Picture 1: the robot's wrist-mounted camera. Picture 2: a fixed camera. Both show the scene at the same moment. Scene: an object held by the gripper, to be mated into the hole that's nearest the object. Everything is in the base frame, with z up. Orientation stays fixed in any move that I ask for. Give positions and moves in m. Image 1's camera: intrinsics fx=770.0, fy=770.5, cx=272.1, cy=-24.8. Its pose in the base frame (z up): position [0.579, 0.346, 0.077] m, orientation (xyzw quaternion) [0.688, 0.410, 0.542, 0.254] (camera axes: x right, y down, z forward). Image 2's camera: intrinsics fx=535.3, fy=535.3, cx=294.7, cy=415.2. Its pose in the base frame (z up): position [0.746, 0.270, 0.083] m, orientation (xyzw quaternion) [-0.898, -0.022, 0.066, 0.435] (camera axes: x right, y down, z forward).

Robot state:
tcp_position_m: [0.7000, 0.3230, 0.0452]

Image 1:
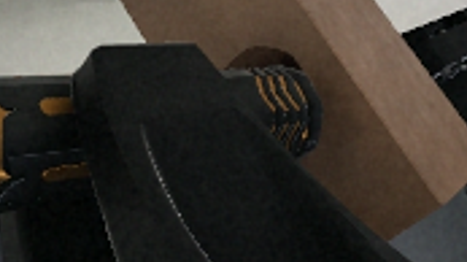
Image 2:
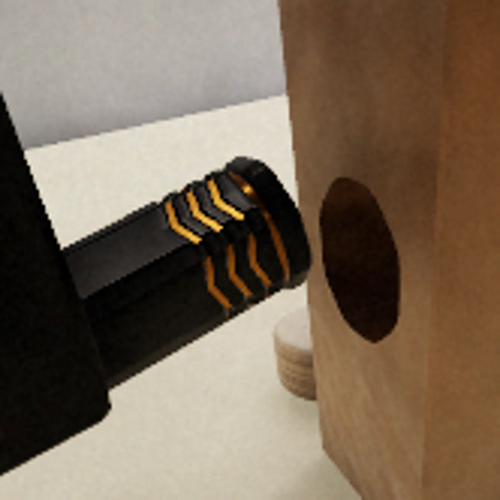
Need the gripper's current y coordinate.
0.3230 m
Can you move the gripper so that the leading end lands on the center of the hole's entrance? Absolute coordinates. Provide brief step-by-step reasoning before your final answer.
Now at [0.7000, 0.3230, 0.0452]
Move by [0.0113, -0.0023, -0.0064]
x: 0.7000 + 0.0113 = 0.7113
y: 0.3230 - 0.0023 = 0.3207
z: 0.0452 - 0.0064 = 0.0388
Answer: [0.7113, 0.3207, 0.0388]
